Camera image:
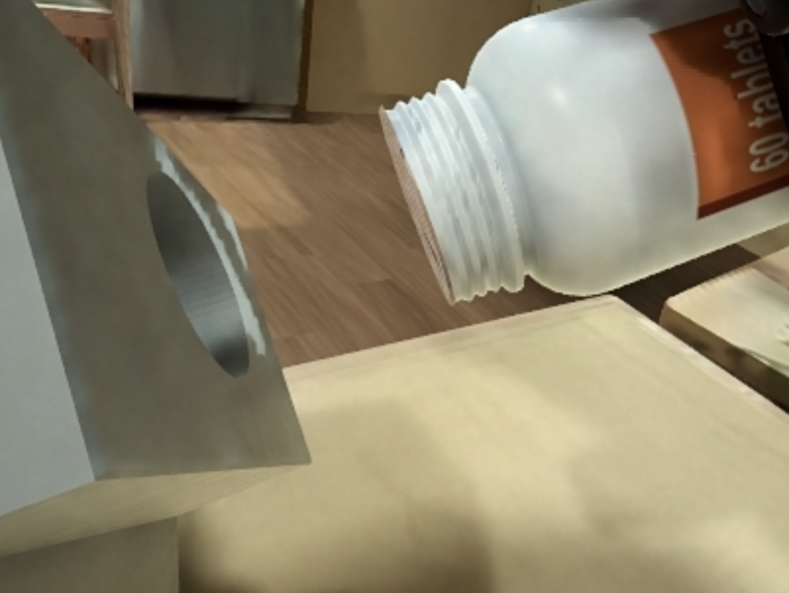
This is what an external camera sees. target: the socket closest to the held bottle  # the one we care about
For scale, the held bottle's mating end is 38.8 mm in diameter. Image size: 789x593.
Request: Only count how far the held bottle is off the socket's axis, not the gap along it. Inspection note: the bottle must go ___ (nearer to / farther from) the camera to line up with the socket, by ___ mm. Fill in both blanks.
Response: Farther from, 17.3 mm
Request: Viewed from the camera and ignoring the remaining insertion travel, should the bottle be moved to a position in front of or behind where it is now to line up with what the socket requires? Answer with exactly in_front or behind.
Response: behind
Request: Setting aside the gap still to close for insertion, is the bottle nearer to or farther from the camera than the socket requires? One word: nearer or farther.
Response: nearer
